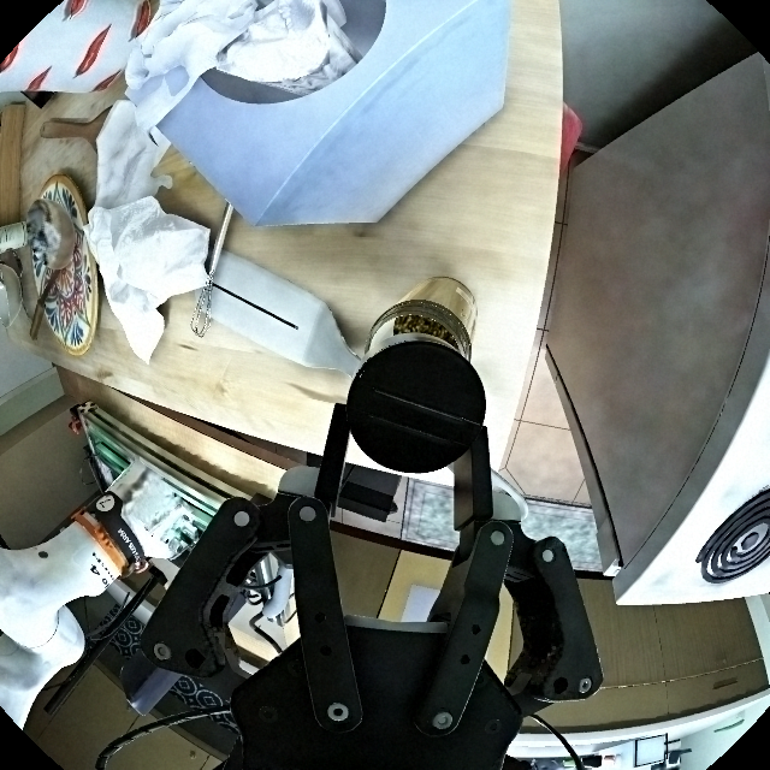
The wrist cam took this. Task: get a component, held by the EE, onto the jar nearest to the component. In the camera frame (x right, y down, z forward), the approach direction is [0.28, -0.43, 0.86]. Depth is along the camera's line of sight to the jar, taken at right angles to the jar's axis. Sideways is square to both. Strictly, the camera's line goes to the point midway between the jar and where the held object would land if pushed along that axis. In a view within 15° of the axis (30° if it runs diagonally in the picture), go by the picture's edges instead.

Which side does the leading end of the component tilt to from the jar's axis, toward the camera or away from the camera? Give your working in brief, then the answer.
Leading end at [412, 394]
10 mm back along its center line: [415, 403]
If it were straight, that would be at [407, 407]
The difference has a component of 6.4 px toward the camera
At about 2.32 px/mm, that's 6.4 / 2.32 = 2.8 mm
Its back end leans asin(2.8 / 10) = 16° that way, so its leading end points away from the camera
So: away

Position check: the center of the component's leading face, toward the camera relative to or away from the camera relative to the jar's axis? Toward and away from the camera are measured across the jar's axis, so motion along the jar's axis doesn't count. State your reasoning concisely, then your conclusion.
Leading end at [412, 394], jar at [413, 361]
Gap along the axis ≈ 12.6 mm
Pushed straight on, it lands at [419, 381]
Its miss has a component of 15.1 px away from the camera
Scale that way ≈ 2.13 px/mm
Offset = 15.1 / 2.13 = 7.1 mm
So: away

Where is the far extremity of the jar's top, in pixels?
[393, 402]

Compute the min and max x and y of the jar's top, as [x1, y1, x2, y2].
[363, 309, 466, 408]

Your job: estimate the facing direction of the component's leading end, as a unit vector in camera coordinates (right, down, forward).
[-0.01, -0.27, 0.96]
